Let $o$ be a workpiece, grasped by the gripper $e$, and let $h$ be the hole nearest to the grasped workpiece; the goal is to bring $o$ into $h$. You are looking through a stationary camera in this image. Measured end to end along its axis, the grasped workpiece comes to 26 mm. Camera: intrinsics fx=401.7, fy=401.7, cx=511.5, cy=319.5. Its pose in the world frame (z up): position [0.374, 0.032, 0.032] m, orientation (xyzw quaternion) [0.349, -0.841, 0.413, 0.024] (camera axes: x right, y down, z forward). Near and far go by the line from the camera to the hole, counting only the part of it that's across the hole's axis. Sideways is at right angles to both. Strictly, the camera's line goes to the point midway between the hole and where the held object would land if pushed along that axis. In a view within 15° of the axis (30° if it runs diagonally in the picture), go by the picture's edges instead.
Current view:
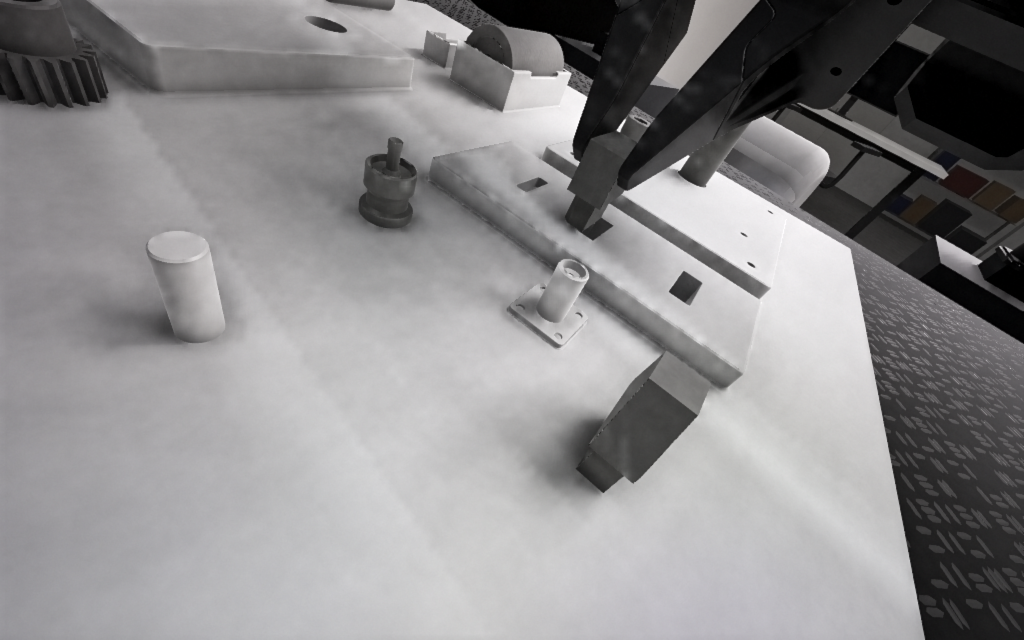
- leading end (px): (582, 218)
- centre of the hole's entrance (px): (592, 224)
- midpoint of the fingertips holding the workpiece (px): (602, 172)
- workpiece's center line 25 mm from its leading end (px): (618, 148)
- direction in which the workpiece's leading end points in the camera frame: [-0.32, 0.67, 0.67]
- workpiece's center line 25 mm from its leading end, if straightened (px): (619, 147)
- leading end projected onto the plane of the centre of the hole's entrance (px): (580, 222)

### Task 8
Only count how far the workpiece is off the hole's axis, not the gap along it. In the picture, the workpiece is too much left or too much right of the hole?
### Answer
Too much left

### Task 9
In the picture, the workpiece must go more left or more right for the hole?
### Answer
More right

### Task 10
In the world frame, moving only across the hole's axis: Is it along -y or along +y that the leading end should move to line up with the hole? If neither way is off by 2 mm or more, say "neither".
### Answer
-y

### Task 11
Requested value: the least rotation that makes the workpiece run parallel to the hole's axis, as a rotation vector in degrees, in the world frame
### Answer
[1, 0, 0]

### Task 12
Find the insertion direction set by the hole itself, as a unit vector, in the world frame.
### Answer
[0.00, 0.00, -1.00]

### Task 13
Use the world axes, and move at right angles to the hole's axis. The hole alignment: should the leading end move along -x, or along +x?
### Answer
-x

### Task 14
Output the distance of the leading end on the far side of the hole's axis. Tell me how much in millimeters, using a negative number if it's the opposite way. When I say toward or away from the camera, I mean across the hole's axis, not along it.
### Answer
-3

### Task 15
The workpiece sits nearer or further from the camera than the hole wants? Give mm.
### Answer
Nearer, 3 mm.
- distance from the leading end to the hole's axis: 5 mm
